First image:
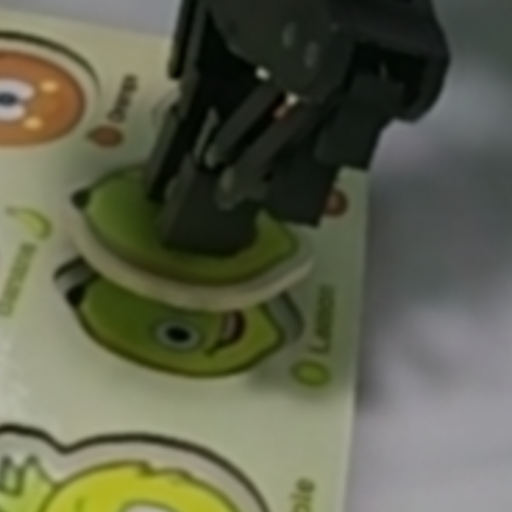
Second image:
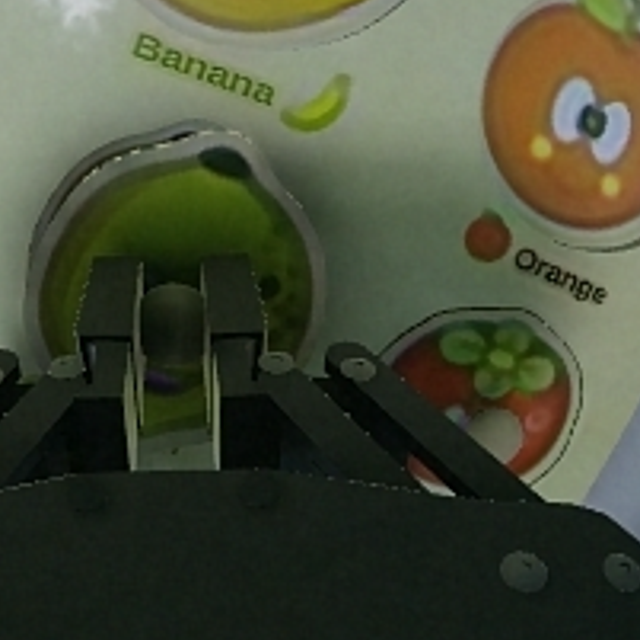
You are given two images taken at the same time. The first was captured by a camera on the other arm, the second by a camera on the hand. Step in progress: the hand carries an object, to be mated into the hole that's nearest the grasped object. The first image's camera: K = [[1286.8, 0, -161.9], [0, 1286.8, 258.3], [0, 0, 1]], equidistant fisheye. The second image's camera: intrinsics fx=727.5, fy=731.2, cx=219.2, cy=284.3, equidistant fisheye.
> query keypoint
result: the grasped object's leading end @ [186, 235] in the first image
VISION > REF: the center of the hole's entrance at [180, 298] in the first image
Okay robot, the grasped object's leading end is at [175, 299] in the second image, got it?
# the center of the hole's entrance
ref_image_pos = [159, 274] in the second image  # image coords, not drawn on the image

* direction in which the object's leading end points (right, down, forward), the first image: [0.00, 0.76, 0.65]
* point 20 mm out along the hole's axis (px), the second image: [157, 310]
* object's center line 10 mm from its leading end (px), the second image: [175, 322]
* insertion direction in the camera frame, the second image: [-0.06, -0.30, 0.95]
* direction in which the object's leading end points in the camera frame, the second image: [-0.06, -0.33, 0.94]
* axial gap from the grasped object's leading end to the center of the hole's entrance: 16.3 mm
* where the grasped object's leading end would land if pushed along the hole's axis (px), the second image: [175, 271]
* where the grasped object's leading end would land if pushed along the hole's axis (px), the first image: [175, 290]
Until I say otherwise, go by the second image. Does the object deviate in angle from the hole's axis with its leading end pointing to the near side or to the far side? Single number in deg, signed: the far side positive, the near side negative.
-1
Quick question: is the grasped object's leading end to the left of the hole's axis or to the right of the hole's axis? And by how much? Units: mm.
2.9 mm right
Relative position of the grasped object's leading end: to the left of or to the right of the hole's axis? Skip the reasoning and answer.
right
